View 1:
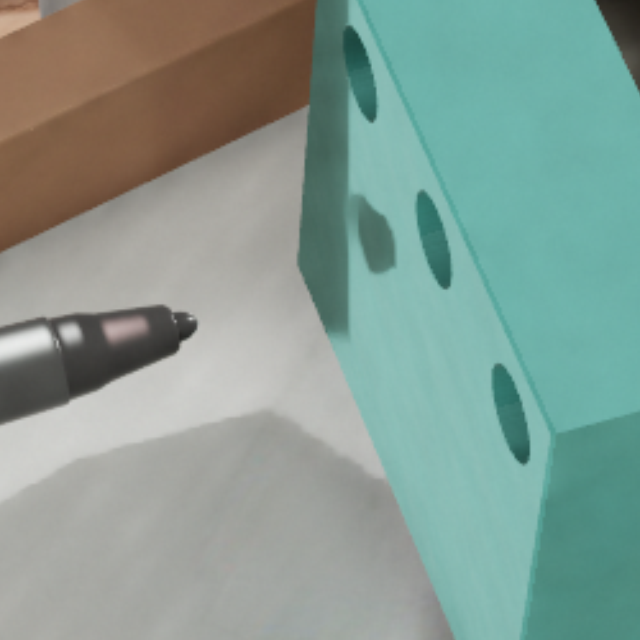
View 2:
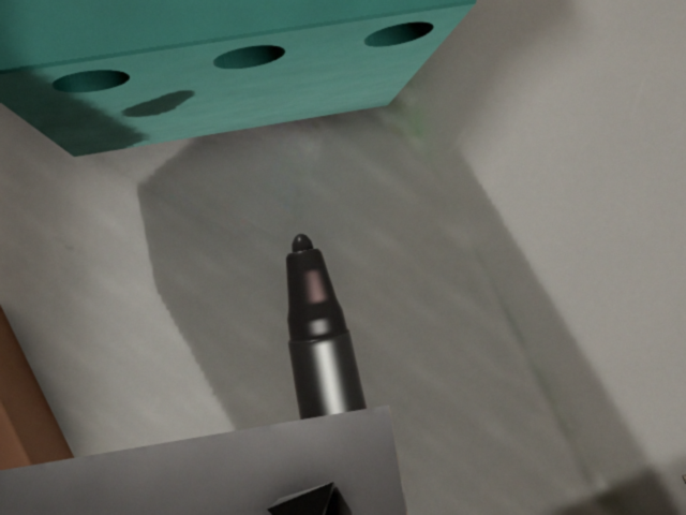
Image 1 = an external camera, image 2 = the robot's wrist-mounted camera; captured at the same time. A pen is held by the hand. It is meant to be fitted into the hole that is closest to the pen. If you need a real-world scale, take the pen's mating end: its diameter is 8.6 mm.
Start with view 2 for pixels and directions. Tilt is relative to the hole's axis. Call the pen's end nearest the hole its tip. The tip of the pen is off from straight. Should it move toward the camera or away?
away
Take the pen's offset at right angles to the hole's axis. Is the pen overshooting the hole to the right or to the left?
right
